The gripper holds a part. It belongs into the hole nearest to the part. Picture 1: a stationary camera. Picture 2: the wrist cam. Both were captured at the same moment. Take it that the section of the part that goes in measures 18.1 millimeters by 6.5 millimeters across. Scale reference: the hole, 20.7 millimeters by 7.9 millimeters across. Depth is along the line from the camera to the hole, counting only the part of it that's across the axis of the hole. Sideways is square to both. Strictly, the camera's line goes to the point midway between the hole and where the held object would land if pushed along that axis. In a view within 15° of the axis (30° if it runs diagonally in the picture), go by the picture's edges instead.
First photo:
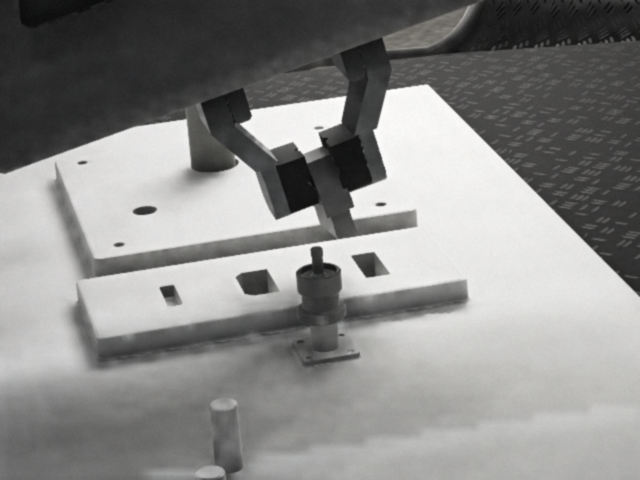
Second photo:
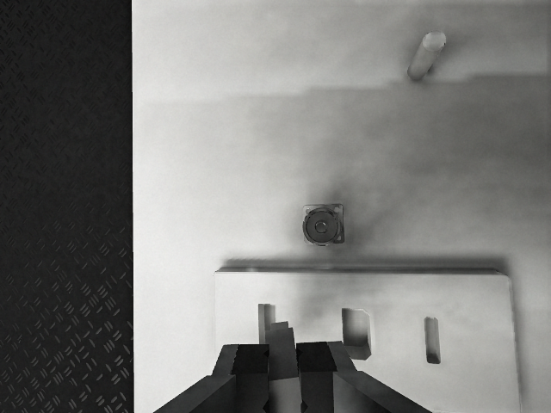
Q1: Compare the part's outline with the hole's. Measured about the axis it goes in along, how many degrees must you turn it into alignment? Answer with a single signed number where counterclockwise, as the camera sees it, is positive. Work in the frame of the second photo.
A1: -6 degrees
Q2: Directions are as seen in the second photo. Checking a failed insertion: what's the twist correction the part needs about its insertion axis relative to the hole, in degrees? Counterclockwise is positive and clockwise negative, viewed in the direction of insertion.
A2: -6°
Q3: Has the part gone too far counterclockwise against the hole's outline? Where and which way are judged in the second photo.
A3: Yes
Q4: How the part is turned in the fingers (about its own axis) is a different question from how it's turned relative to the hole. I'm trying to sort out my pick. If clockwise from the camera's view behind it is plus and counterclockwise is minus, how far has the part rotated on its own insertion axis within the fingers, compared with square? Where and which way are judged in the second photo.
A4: -6°
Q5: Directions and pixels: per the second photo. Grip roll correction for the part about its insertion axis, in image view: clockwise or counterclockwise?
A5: clockwise
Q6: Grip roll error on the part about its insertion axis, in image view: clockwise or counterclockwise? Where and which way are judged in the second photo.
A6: counterclockwise
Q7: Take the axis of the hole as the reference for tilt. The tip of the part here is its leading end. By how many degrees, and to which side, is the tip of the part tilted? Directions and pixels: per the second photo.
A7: 11° to the left
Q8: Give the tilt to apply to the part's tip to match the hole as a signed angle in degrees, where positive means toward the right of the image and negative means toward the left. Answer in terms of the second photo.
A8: +11°
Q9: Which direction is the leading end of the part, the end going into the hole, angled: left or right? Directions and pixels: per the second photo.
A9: left
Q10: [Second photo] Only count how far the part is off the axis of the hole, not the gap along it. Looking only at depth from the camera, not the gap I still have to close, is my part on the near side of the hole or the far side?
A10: It's on the near side.
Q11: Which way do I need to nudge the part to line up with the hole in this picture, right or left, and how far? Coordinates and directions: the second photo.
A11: Left, 8.5 mm
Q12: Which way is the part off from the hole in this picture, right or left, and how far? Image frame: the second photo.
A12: Right, 8.5 mm
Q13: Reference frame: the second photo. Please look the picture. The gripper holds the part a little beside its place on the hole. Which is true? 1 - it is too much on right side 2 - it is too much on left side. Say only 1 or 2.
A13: 1
